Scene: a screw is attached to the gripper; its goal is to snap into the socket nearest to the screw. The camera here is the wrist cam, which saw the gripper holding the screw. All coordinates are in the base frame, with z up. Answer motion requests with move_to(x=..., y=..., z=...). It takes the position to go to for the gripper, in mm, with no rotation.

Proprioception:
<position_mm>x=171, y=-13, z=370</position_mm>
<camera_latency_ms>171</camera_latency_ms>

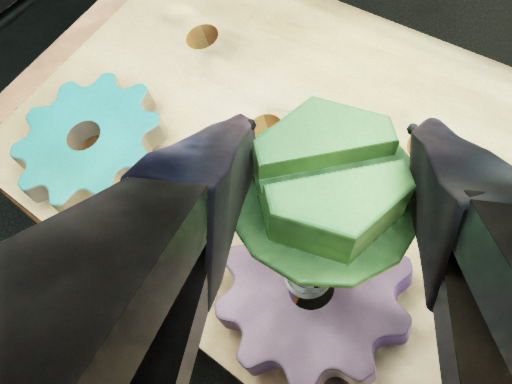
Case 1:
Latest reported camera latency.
171 ms

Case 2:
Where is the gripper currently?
x=171, y=-13, z=370

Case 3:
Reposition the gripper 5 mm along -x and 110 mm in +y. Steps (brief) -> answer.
Now at x=171, y=-13, z=370
Move by x=-5, y=110, z=0
x: 171 - 5 = 166
y: -13 + 110 = 97
z: 370 + 0 = 370
Answer: move_to(x=166, y=97, z=370)
